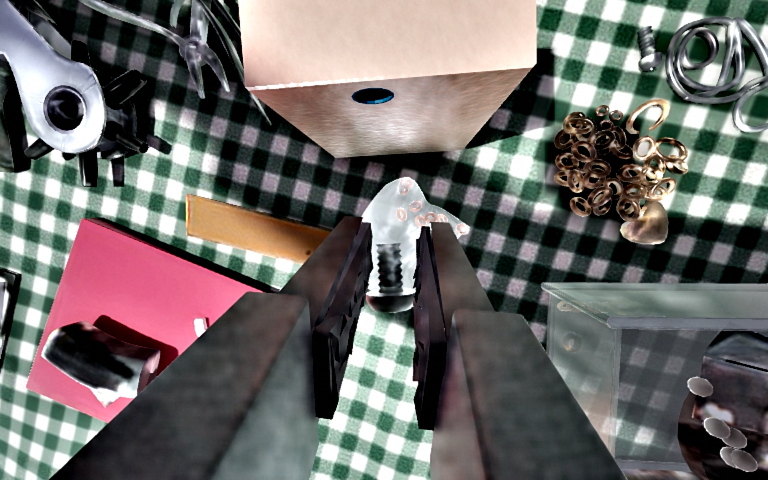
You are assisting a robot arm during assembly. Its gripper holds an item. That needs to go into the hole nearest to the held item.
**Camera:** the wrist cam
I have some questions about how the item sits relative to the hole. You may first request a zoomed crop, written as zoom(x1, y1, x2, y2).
zoom(170, 0, 490, 320)
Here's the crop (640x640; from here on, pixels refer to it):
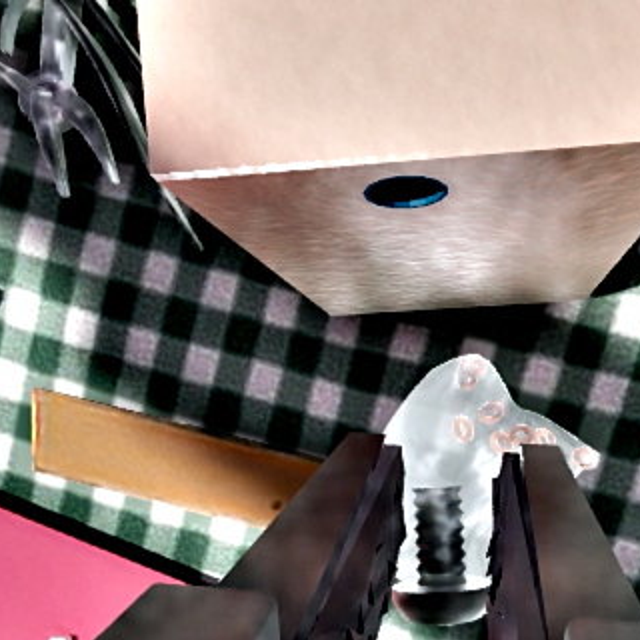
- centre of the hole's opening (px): (406, 193)
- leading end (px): (437, 487)
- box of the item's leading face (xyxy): [411, 486, 462, 489]
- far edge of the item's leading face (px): (436, 487)
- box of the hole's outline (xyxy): [368, 177, 442, 206]
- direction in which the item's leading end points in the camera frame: [-0.05, -1.00, 0.01]
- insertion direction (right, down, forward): [-0.04, -1.00, -0.08]
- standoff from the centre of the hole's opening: 32.5 mm
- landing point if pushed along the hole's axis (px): (424, 204)
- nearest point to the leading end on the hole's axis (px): (419, 491)
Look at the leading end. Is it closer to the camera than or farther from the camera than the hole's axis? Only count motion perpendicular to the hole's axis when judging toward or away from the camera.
farther
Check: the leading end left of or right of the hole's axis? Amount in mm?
2.0 mm right
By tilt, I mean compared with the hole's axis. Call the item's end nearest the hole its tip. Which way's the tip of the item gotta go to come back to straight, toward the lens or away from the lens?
Toward
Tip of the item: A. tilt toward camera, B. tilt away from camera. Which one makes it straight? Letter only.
A
